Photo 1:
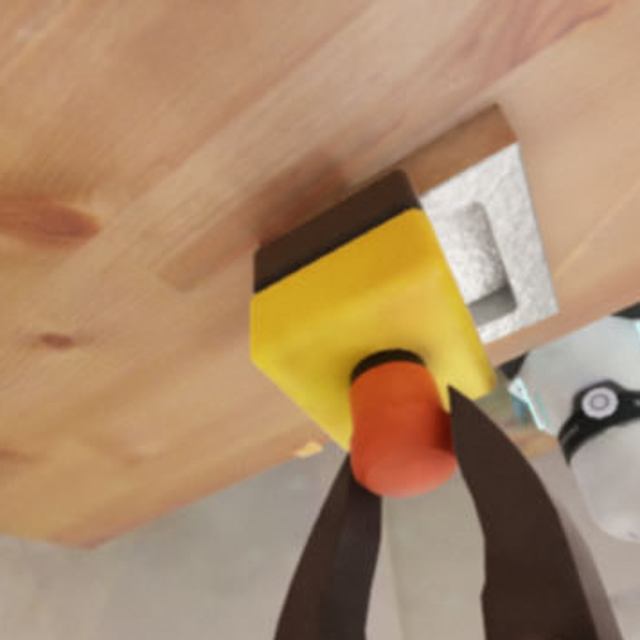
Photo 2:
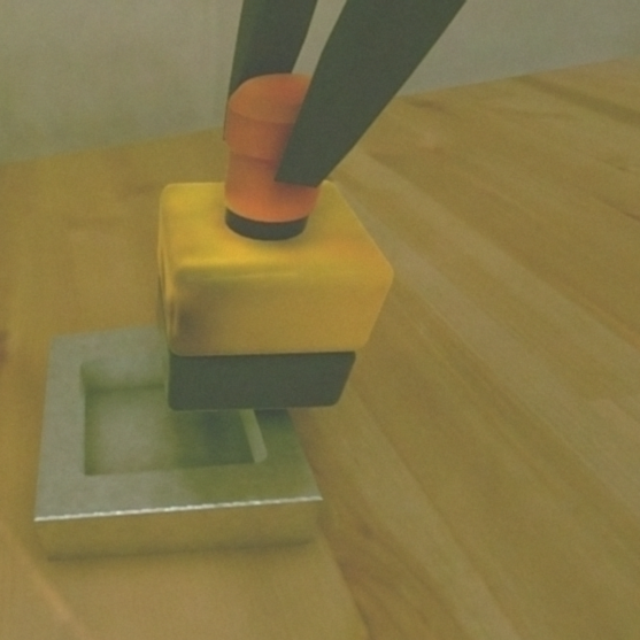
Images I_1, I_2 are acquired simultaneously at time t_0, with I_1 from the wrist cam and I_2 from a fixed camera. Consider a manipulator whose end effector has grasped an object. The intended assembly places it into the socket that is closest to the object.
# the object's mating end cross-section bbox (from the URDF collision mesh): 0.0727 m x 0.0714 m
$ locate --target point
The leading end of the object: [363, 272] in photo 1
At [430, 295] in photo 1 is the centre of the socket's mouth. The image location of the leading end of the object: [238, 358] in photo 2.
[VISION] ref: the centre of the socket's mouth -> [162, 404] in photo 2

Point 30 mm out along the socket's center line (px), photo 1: [442, 339]
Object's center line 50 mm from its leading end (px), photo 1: [378, 350]
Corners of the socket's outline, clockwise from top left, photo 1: [324, 280], [480, 197], [520, 309], [394, 364]
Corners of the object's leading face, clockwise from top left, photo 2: [157, 318], [296, 311], [339, 408], [168, 414]
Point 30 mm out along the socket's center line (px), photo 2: [160, 351]
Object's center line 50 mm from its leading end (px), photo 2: [256, 258]
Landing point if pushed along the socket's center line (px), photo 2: [237, 369]
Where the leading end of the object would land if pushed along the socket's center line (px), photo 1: [361, 262]
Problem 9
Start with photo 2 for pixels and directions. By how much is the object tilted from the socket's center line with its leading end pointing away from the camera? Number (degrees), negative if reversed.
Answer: 1
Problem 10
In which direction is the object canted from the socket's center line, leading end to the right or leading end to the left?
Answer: Left
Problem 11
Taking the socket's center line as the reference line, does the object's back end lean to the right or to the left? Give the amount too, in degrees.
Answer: Right, 4°
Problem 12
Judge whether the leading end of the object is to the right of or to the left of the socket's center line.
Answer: Right
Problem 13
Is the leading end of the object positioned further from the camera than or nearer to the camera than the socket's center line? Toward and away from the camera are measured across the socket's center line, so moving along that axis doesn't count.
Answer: Further
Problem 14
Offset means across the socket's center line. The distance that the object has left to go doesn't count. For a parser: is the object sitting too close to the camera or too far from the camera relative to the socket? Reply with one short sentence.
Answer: It is too far from the camera.
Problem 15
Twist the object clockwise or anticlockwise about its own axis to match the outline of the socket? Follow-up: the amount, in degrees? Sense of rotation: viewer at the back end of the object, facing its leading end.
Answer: Anticlockwise, 1°
